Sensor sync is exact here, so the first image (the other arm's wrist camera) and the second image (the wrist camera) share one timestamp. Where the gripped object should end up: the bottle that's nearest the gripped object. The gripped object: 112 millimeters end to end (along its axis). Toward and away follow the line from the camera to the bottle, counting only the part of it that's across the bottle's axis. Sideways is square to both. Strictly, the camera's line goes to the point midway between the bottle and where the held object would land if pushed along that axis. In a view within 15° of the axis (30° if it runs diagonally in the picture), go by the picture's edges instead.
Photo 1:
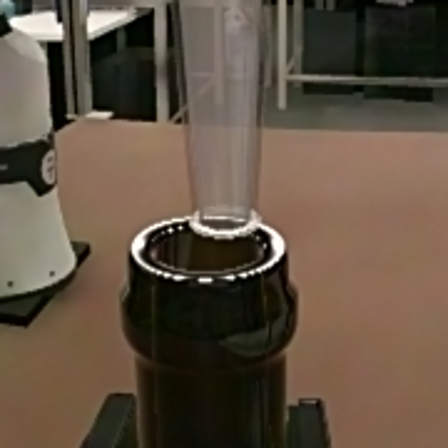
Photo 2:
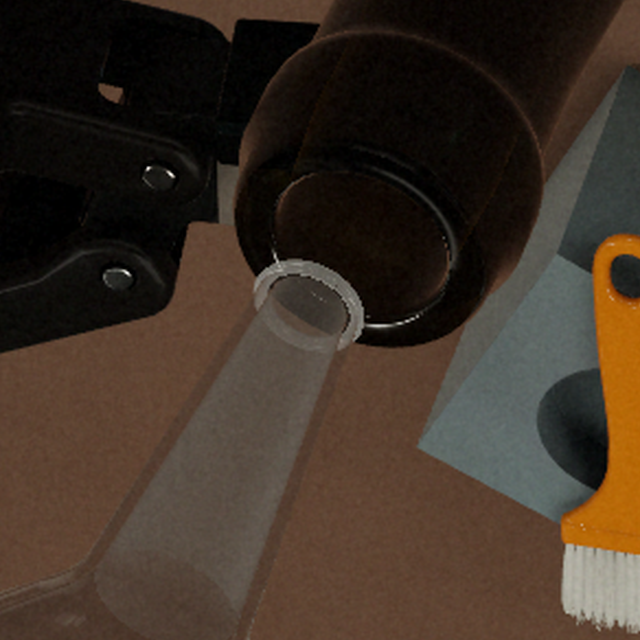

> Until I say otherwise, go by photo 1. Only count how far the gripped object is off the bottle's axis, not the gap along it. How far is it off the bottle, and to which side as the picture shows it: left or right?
3.2 mm to the right
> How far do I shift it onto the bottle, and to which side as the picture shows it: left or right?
3.2 mm to the left
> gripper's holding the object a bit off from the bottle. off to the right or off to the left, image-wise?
to the right
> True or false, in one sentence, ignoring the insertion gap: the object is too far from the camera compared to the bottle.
False, it is not too far from the camera.
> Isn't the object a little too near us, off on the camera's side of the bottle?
Yes
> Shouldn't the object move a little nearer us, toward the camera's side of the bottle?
No
